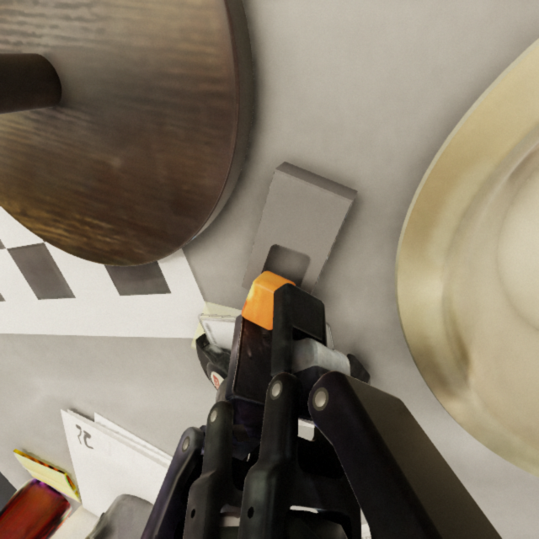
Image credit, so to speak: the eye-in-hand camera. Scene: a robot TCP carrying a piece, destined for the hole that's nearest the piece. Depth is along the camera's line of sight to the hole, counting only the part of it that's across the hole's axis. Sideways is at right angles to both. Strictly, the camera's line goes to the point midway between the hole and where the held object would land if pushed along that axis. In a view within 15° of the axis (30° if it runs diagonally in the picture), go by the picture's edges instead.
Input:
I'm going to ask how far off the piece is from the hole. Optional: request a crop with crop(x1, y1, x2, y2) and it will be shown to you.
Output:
crop(210, 210, 370, 370)
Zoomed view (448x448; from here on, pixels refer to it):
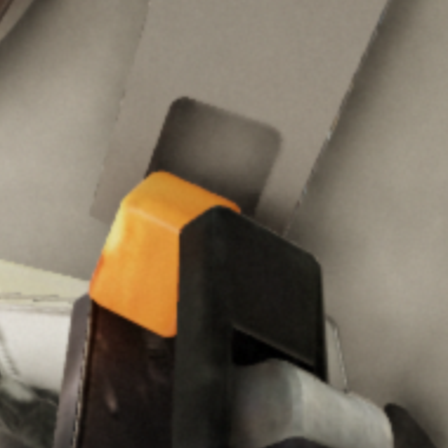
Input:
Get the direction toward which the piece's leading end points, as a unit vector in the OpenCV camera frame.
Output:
[0.45, -0.35, 0.82]
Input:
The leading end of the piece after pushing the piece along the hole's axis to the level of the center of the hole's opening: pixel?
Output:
[186, 227]
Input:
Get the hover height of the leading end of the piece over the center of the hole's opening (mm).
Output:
2.5
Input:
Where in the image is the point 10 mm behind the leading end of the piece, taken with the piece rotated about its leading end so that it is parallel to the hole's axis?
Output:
[157, 272]
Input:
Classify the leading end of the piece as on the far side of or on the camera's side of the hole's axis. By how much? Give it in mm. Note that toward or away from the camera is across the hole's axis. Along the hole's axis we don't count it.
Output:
11.2 mm to the far side
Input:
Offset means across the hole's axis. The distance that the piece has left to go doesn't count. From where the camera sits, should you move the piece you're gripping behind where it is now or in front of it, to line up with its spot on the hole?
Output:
In front
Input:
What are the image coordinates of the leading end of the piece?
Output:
[180, 235]
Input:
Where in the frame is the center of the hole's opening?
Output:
[206, 172]
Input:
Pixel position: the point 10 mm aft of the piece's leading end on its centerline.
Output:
[151, 262]
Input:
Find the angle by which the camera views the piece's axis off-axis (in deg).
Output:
37
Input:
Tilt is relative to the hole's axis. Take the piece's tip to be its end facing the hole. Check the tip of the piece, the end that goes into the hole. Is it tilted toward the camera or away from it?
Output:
Away from it
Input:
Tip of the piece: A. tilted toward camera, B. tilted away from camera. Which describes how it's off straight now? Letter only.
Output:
B
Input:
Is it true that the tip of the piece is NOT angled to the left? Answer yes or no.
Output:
yes
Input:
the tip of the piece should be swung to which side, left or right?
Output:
left
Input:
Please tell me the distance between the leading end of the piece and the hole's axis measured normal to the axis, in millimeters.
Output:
11.3
